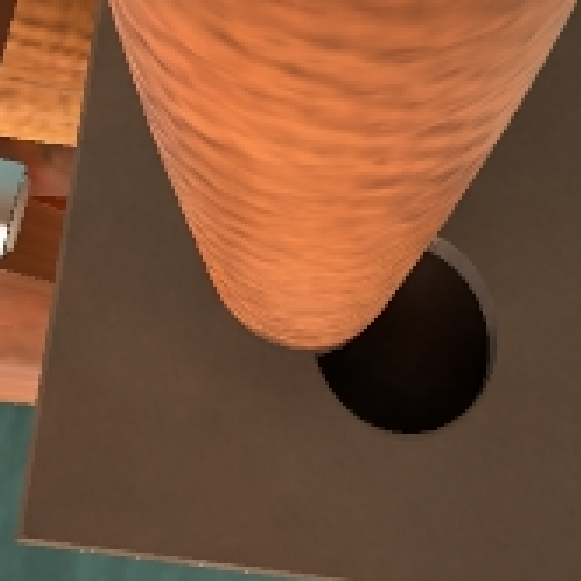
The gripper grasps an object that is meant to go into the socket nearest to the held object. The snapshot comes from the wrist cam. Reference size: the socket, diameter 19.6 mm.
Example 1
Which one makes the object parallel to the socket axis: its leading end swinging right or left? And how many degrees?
right, 2°
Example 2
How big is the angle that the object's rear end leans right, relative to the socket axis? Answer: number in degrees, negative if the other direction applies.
2
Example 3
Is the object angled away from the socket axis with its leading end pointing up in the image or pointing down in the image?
down
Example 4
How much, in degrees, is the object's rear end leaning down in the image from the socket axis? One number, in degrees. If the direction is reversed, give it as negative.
-4
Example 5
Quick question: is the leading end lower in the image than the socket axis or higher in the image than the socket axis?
higher
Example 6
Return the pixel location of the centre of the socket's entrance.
[404, 327]
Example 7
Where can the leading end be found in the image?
[301, 267]
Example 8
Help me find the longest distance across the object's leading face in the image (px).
175 px
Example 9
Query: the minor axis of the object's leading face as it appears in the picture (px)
161 px
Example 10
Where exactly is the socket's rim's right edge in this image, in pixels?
[498, 327]
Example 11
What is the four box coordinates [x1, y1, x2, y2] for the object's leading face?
[220, 182, 382, 357]
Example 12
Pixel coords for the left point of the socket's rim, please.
[310, 328]
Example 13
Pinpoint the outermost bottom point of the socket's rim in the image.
[409, 434]
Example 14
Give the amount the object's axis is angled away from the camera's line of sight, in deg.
12°
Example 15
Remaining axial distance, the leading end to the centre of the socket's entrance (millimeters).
Unclear from nearly end-on: about 0 to 20 mm. A look from the side would settle it.
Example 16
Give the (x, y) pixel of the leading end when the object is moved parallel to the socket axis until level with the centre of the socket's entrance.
[302, 272]
